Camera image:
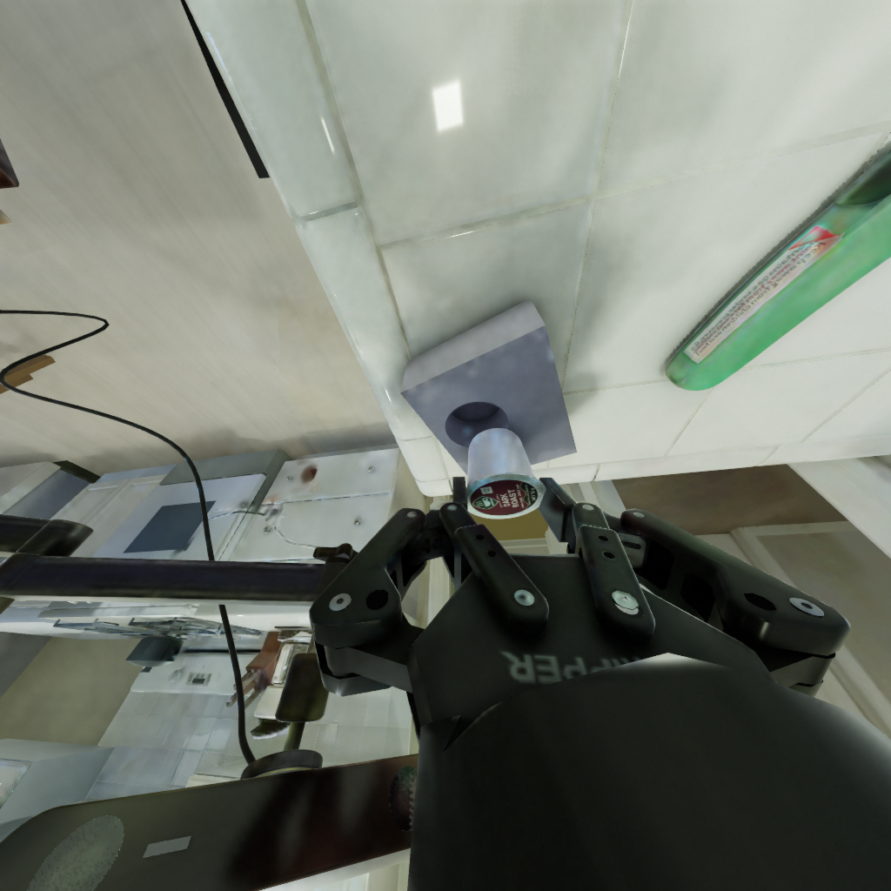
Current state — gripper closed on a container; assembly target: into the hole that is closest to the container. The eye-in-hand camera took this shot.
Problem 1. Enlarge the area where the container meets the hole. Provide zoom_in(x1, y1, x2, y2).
zoom_in(390, 330, 570, 510)
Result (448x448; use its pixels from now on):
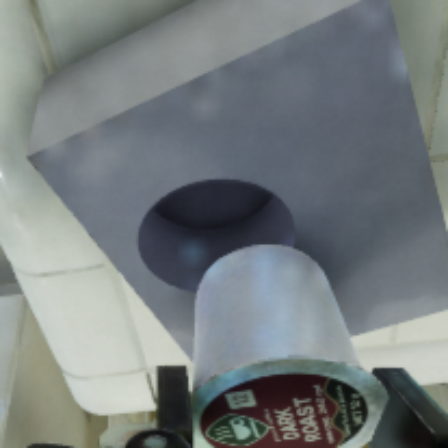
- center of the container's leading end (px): (259, 285)
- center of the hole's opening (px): (215, 241)
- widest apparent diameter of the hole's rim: 158 px
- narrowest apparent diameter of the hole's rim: 113 px
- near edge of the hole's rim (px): (206, 180)
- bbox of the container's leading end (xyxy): [199, 240, 321, 324]
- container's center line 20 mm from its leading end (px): (268, 338)
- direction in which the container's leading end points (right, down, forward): [0.01, -0.73, 0.69]
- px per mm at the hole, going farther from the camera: 2.6
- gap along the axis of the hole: 0.4 mm
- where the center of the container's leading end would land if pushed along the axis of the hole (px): (259, 284)

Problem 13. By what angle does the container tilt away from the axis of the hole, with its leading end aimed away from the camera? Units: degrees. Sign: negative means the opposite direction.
1

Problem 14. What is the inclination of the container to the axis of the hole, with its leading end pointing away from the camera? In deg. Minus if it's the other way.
1

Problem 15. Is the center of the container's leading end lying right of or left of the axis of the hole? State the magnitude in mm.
10.7 mm right

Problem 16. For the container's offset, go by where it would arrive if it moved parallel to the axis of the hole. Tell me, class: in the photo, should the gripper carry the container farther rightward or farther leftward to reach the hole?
It should carry it farther leftward.

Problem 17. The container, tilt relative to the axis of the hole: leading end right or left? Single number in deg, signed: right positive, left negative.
-1

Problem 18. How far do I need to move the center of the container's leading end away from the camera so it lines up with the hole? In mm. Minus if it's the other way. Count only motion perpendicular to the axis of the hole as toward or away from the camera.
-19.7
